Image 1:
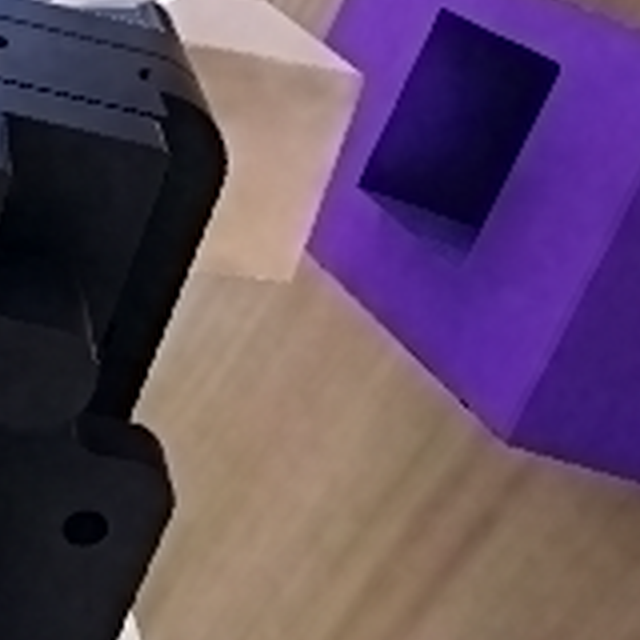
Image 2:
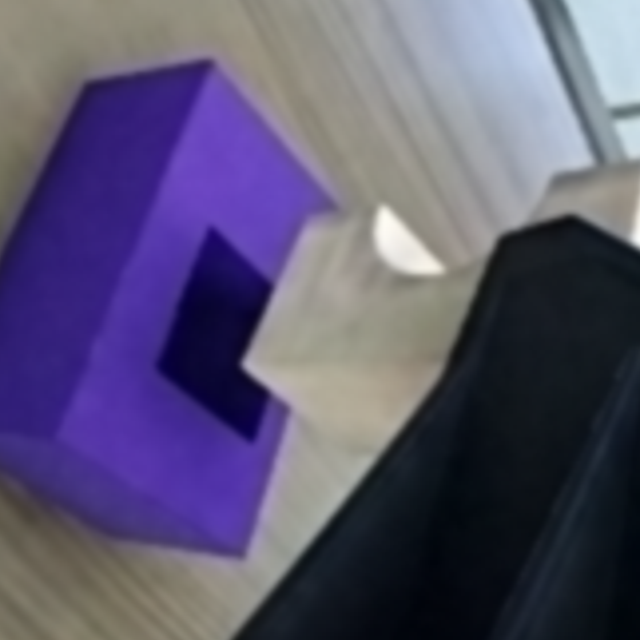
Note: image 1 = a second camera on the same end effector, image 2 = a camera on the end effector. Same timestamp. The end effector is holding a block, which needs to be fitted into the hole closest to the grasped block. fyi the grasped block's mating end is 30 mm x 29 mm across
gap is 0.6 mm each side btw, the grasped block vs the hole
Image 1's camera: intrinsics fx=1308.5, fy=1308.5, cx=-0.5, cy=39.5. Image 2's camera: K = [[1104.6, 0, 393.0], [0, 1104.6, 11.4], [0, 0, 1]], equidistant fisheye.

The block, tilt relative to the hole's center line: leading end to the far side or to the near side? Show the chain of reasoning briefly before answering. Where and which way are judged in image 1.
If it were straight, the block would be seen about 60° from end-on
It's seen about 58° from end-on
Its tail end leans 60 - 58 = 2° to the near side, so its leading end points to the far side
Answer: far side

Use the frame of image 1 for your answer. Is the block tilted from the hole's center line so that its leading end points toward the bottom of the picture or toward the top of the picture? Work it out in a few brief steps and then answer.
Leading end at [283, 136]
10 mm back along its center line: [218, 124]
If it were straight, that would be at [220, 113]
The difference has a component of 10.6 px toward the bottom of the picture
At about 7.51 px/mm, that's 10.6 / 7.51 = 1.4 mm
Its tail end leans asin(1.4 / 10) = 8° that way, so its leading end points toward the top of the picture
Answer: up

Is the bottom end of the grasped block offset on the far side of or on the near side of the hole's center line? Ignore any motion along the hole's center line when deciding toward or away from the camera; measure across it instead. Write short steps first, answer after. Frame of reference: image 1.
Image 1: leading end at [283, 136], hole at [449, 131]
Image 2: leading end at [327, 338], hole at [231, 336]
Let g be the gap along the axis, d the offset away from image 1's camera, and s the offset downward in image 1
s ≈ 8.5 mm
In image 1 it looks 19.7 mm out along the axis: 0.8 g + 0.59 d - 0.02 s = 19.7
In image 2 it looks 0.4 mm across the axis (down is positive): -0.94 d - 0.35 s = 0.4
Solving: g = 27.5 mm, d = -3.6 mm
Answer: near side
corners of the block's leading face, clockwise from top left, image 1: [271, 1], [376, 76], [296, 285], [206, 184]
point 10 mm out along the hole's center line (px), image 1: [393, 110]
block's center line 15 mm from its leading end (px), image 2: [399, 336]
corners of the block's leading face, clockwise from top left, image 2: [305, 214], [403, 313], [349, 457], [237, 366]
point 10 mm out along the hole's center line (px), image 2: [275, 336]
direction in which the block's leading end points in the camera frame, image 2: [-0.78, 0.21, 0.59]
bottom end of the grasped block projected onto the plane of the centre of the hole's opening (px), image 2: [198, 338]
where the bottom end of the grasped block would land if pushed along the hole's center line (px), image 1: [444, 192]

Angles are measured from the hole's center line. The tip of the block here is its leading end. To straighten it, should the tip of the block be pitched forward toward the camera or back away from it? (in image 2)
The tip should be pitched forward toward the camera.

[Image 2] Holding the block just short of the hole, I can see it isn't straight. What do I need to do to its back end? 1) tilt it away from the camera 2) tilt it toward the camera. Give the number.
1
